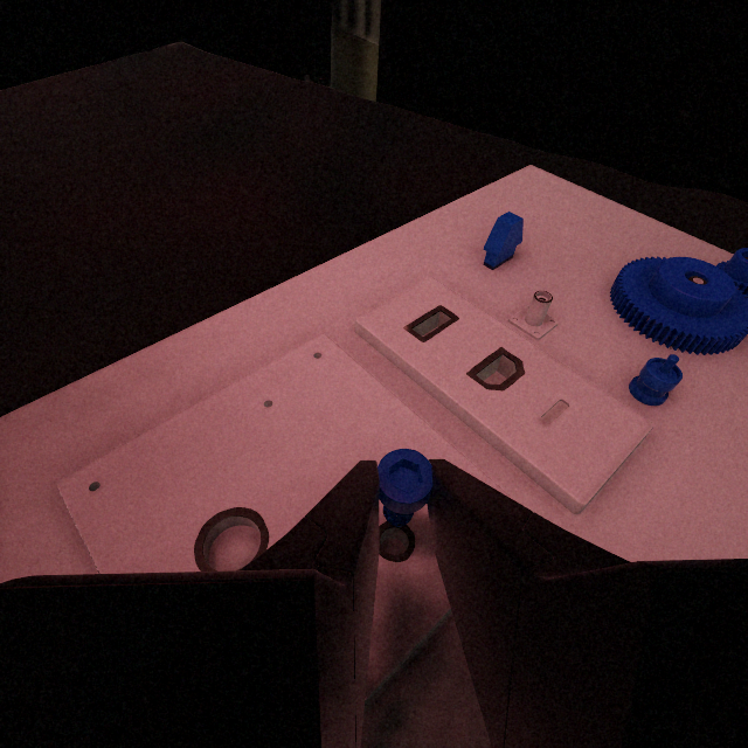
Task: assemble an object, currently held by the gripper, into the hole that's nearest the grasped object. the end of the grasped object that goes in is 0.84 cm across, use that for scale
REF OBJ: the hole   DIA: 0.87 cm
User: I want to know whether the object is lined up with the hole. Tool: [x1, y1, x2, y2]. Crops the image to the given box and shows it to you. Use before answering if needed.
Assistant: [320, 430, 480, 590]
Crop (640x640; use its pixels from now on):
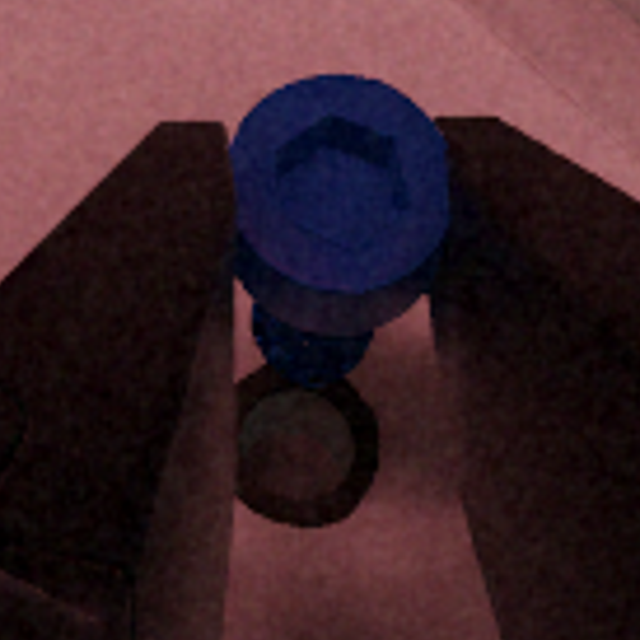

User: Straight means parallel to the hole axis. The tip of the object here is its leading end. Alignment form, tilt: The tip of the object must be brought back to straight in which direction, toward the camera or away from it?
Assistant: The tip must be brought back 8° toward the camera.

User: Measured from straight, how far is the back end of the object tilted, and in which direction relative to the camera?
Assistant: 8°, toward the camera

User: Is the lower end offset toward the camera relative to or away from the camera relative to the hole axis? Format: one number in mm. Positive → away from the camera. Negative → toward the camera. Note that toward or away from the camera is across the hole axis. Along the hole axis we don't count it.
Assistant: 0.5

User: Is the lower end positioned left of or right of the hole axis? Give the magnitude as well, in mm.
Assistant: Left, 0.5 mm

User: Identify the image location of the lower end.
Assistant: (310, 324)

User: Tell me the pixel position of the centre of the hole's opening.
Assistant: (297, 441)

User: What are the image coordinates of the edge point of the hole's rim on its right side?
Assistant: (354, 453)

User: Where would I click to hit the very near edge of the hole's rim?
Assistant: (286, 499)

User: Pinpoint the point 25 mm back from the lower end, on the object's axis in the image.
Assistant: (337, 200)

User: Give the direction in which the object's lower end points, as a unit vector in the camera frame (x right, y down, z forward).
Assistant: [-0.02, 0.54, 0.84]

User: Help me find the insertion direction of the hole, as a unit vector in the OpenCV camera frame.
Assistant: [-0.03, 0.65, 0.76]

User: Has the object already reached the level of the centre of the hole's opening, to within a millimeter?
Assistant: No

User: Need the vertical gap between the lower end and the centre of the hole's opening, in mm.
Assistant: 19.9 mm

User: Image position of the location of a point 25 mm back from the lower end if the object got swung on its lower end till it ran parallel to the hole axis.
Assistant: (342, 142)

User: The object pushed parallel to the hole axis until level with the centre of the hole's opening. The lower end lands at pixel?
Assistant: (291, 434)
